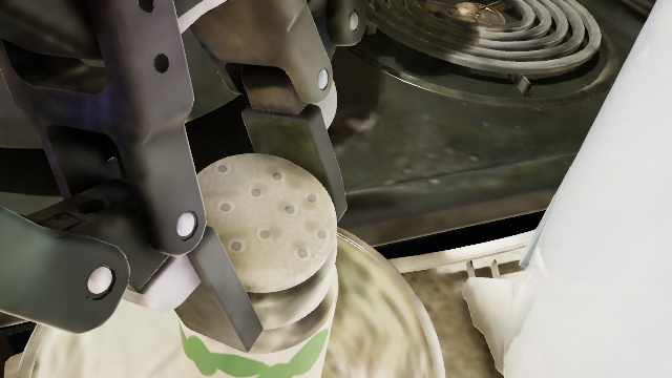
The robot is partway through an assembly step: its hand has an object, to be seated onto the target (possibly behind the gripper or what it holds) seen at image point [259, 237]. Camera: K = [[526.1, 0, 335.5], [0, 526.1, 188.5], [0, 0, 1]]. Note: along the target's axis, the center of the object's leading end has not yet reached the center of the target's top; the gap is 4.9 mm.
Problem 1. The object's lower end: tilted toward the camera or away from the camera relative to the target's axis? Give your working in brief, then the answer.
If it were straight, the object would be seen about 42° from end-on
It's seen about 32° from end-on
Its back end leans 42 - 32 = 10° toward the camera, so its lower end points away from the camera
Final answer: Away

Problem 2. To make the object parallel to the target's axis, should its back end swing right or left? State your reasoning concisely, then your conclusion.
Lower end at (258, 223)
10 mm back along its center line: (264, 201)
If it were straight, that would be at (259, 195)
The difference has a component of 5.0 px right
At about 4.19 px/mm, that's 5.0 / 4.19 = 1.2 mm
Its back end leans asin(1.2 / 10) = 7° that way, so its lower end points left
Final answer: Left
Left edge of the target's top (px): (178, 236)
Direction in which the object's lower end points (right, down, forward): [-0.24, 0.57, 0.78]
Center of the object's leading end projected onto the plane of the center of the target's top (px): (258, 236)
